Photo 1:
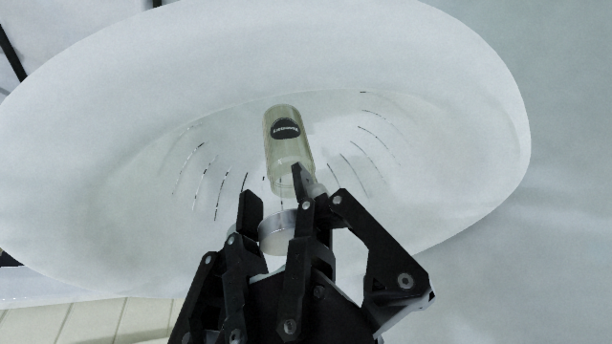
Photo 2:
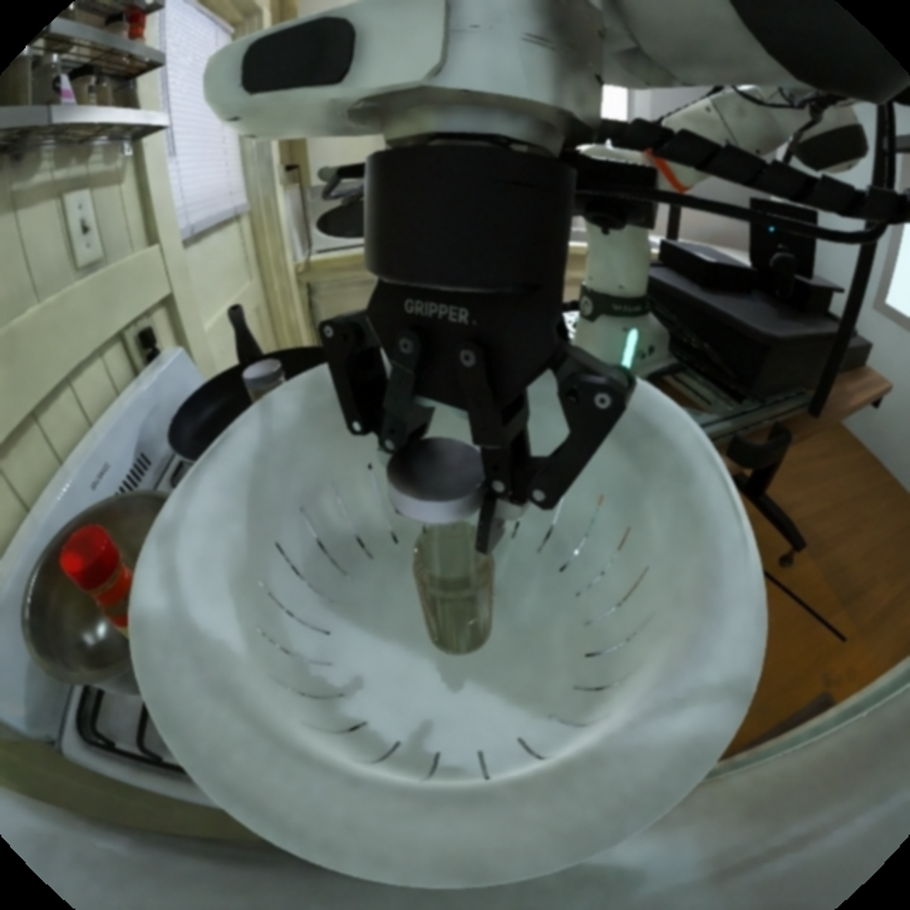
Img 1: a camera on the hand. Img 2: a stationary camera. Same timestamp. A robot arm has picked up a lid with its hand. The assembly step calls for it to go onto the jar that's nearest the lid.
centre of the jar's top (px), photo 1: (294, 185)
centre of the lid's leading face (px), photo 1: (288, 225)
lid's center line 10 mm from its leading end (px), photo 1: (290, 238)
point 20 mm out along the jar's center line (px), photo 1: (297, 206)
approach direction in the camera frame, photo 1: [-0.18, -0.77, 0.61]
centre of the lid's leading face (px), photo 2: (437, 489)
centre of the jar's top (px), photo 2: (452, 548)
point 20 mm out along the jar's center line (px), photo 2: (449, 521)
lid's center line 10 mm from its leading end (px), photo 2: (437, 472)
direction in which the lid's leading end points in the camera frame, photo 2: [-0.01, 0.79, 0.62]
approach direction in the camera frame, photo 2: [0.05, 0.77, 0.63]
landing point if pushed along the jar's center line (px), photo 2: (442, 536)
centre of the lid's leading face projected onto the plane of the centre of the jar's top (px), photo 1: (283, 187)
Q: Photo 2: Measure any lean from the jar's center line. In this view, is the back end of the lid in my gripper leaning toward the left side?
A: No
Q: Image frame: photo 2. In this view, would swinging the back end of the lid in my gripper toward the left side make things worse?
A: No
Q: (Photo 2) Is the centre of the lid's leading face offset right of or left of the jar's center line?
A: left
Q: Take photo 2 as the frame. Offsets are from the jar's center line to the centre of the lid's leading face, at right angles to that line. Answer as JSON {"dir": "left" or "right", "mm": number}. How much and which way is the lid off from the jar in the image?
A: {"dir": "left", "mm": 4.0}
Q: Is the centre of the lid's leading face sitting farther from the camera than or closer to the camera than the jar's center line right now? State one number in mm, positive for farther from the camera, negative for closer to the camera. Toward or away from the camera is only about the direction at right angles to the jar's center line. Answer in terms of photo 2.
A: 8.1
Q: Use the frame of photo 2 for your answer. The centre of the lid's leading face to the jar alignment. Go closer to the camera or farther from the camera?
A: closer
